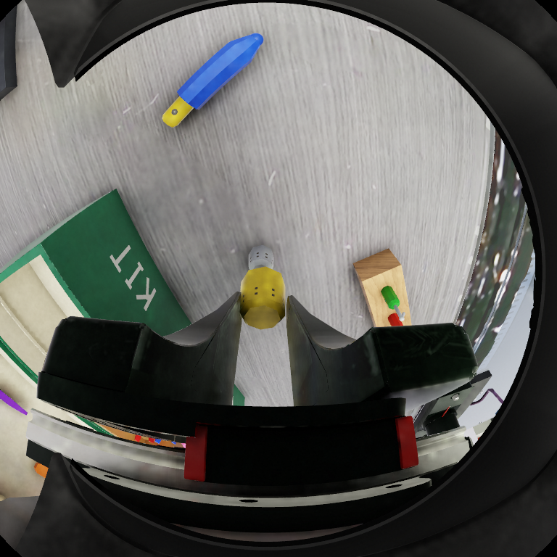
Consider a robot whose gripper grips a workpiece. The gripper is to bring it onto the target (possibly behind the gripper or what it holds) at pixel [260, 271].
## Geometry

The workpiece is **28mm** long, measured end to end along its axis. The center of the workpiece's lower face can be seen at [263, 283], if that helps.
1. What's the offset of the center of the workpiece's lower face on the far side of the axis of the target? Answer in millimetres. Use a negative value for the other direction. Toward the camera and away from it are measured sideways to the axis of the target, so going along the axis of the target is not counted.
-4.2
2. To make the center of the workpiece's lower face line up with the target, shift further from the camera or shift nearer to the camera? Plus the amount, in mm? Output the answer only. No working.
4.2 mm further
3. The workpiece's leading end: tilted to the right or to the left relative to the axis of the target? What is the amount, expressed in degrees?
0°
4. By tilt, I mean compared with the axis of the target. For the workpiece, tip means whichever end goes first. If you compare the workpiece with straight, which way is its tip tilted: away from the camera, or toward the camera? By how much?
Toward the camera, 4 degrees
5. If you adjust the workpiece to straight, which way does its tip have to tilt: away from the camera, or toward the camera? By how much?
Away from the camera, 4 degrees
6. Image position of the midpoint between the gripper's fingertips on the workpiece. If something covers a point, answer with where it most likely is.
[262, 291]
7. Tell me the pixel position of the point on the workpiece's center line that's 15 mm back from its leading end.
[262, 301]
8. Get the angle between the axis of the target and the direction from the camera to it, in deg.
34
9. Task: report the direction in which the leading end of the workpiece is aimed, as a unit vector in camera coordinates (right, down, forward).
[-0.03, -0.63, 0.77]
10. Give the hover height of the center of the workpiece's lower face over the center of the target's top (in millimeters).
20.0
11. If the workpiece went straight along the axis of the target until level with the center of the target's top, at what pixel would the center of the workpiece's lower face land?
[263, 266]
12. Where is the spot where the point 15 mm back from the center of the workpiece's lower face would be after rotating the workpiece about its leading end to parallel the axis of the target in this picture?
[262, 299]
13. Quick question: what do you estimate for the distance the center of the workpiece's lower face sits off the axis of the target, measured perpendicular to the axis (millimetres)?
4.6
